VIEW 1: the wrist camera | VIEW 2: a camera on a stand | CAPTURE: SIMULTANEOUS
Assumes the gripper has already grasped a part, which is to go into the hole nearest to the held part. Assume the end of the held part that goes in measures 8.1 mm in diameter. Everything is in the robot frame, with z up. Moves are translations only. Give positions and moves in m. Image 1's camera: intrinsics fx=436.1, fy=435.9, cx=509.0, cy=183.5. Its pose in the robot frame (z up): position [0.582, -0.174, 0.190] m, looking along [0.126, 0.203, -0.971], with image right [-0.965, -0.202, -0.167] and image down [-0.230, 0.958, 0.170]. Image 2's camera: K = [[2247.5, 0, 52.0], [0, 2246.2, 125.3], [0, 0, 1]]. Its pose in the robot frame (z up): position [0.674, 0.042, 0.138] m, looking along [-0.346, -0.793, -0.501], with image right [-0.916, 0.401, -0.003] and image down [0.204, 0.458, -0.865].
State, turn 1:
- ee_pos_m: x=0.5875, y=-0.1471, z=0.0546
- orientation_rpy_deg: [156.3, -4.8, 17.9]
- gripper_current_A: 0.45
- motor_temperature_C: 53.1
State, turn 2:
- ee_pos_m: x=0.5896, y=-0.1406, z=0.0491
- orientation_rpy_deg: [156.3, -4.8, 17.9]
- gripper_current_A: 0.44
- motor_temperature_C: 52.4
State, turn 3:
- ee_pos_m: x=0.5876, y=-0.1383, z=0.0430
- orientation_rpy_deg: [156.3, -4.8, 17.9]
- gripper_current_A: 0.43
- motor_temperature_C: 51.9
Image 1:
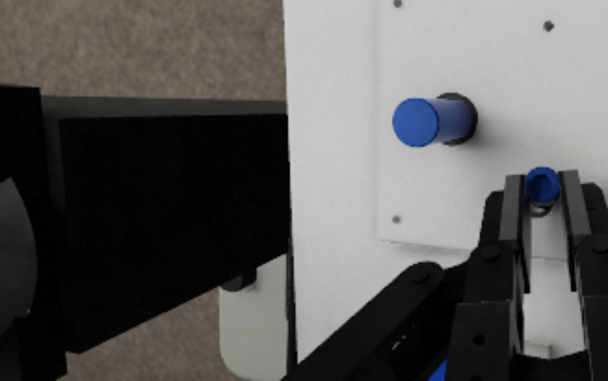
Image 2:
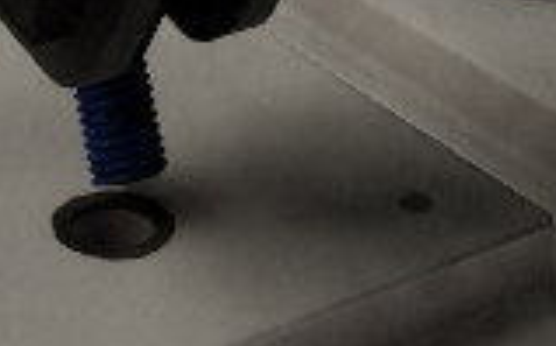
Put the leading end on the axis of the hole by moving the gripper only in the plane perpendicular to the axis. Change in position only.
x=0.0032, y=0.0029, z=0.0000
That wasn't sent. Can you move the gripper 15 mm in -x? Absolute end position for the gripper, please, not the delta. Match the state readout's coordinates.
x=0.5726, y=-0.1383, z=0.0430
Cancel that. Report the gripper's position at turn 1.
x=0.5875, y=-0.1471, z=0.0546
